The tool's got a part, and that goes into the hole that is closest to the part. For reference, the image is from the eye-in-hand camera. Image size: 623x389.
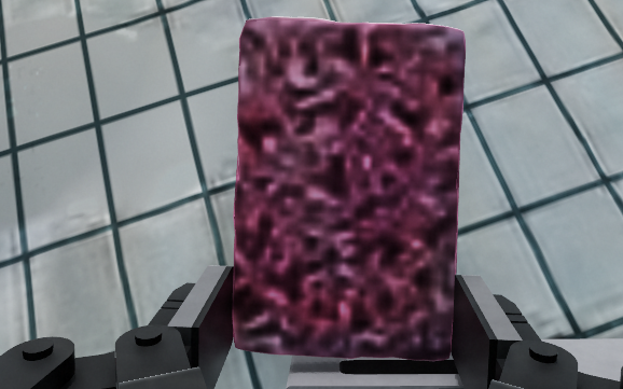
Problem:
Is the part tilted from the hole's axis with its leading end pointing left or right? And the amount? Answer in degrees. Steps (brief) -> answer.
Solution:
Leading end at (342, 355)
50 mm back along its center line: (347, 172)
If it were straight, that would be at (337, 175)
The difference has a component of 8.6 px right
At about 3.73 px/mm, that's 8.6 / 3.73 = 2.3 mm
Its back end leans asin(2.3 / 50) = 3° that way, so its leading end points left
Final answer: 3° left
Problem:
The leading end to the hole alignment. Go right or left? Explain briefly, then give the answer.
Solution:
Leading end at (342, 355), hole at (453, 366)
Gap along the axis ≈ 3.1 mm
Pushed straight in, it lands at (342, 366)
Its miss has a component of 111.0 px left
Scale that way ≈ 3.72 px/mm
Offset = 111.0 / 3.72 = 29.8 mm
Final answer: Right
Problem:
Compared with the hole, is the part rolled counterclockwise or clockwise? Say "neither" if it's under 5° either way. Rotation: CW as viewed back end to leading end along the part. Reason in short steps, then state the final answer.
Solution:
Across its leading end, its midline runs from (237, 351) to (447, 360)
Matched to the hole, that would run from (237, 351) to (448, 360)
So it's rolled about 1° counterclockwise
Final answer: neither
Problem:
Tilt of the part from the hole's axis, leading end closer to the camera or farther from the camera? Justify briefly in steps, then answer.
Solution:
If it were straight, the part would be seen about 60° from end-on
It's seen about 64° from end-on
Its back end leans 64 - 60 = 4° farther from the camera, so its leading end points closer to the camera
Final answer: Closer
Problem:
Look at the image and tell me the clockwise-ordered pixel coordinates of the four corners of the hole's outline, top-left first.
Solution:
(339, 360), (564, 359), (575, 373), (338, 374)
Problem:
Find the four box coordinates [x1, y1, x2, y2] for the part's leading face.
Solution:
[239, 348, 449, 363]
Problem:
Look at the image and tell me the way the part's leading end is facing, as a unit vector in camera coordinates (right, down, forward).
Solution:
[-0.03, 1.00, 0.02]
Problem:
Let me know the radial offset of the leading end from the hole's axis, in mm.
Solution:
29.9
